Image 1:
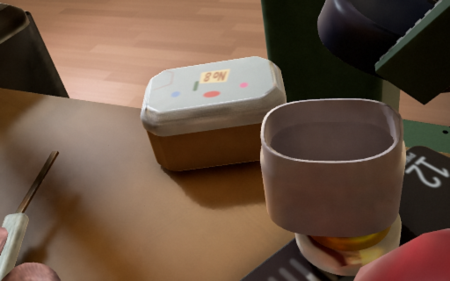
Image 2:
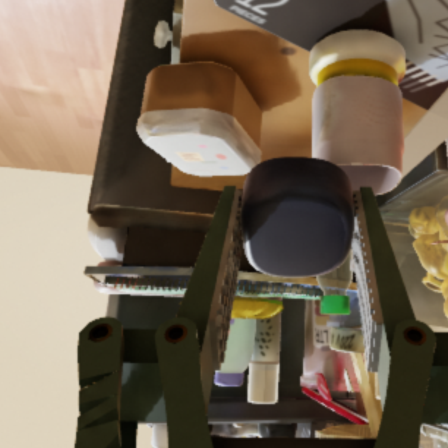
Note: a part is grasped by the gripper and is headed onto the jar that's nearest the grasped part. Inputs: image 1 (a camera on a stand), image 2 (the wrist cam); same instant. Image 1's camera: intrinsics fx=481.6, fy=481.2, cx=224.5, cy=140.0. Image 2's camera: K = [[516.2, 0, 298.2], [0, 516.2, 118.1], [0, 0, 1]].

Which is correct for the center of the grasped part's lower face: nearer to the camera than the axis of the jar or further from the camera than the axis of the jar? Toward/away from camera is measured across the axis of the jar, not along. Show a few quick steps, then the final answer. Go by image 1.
Image 1: leading end at (388, 50), jar at (329, 128)
Image 2: leading end at (298, 205), jar at (357, 182)
Let g be the gap along the axis, d the offset away from image 1's camera, and s the offset to the right in image 1
s ≈ 22.3 mm
In image 1 it looks 30.4 mm out along the axis: 0.78 g + 0.62 d - 0.05 s = 30.4
In image 2 it looks -24.7 mm across the axis (right is positive): -0.99 d + 0.14 s = -24.7
Solving: g = 18.1 mm, d = 28.1 mm
So: Further

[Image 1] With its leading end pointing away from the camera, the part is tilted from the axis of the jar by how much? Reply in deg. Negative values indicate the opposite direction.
1

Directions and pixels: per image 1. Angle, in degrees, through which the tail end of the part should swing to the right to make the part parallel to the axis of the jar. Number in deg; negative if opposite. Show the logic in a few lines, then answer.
Leading end at (388, 50)
10 mm back along its center line: (400, 30)
If it were straight, that would be at (389, 28)
The difference has a component of 11.0 px to the right
At about 2.71 px/mm, that's 11.0 / 2.71 = 4.1 mm
Its tail end leans asin(4.1 / 10) = 24° that way, so its leading end points to the left
So: -24
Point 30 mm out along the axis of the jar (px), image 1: (327, 62)
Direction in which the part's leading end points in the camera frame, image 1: [-0.24, 0.68, 0.69]
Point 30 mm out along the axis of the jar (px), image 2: (358, 246)
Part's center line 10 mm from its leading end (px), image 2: (298, 225)
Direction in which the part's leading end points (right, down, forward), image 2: [-0.01, -0.68, 0.73]
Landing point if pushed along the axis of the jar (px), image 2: (299, 165)
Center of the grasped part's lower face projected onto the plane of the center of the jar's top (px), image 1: (386, 87)

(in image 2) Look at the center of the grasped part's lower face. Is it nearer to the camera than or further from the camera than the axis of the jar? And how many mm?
24.7 mm nearer
